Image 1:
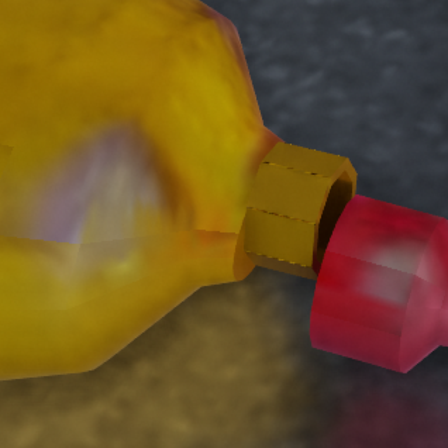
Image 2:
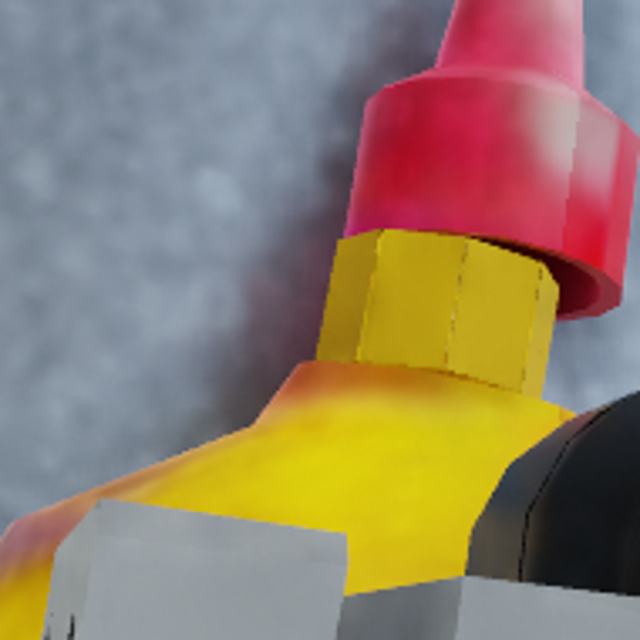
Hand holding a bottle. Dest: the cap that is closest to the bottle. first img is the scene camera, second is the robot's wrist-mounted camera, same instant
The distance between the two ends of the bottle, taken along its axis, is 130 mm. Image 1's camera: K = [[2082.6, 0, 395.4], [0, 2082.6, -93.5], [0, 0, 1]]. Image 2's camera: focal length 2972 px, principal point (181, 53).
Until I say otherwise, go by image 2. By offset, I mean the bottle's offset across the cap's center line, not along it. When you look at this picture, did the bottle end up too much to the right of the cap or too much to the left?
left
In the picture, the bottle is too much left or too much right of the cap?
Too much left
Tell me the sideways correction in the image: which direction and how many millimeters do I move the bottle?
Right, 2.4 mm
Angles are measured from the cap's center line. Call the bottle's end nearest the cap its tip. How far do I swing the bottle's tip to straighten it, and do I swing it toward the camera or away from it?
3°, away from the camera
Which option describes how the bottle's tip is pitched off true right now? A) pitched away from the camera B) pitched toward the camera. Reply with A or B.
B
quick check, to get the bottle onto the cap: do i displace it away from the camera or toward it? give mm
away from the camera, 6.0 mm
